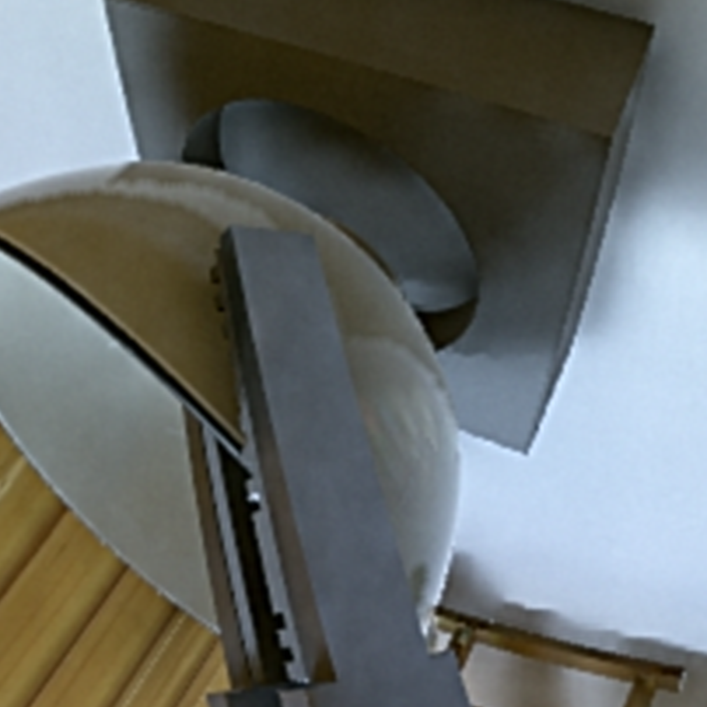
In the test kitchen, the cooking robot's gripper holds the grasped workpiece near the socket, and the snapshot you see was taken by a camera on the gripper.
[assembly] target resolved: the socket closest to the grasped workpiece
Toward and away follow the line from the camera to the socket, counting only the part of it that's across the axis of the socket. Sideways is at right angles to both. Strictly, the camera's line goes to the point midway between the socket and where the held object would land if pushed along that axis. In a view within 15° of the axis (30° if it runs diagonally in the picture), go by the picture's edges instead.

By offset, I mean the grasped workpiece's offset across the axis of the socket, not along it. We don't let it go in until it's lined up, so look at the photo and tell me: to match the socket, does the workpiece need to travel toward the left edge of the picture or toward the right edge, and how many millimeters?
Toward the left edge, 8.3 mm
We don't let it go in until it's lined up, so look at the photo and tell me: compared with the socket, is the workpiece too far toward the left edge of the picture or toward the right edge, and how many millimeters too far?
Toward the right edge, 8.3 mm
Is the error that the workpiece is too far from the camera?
No
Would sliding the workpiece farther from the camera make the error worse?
No
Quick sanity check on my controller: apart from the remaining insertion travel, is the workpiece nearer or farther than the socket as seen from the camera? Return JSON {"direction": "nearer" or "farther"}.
{"direction": "nearer"}
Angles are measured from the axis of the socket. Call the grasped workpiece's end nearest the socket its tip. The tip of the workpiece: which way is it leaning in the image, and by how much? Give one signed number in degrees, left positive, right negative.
-8°
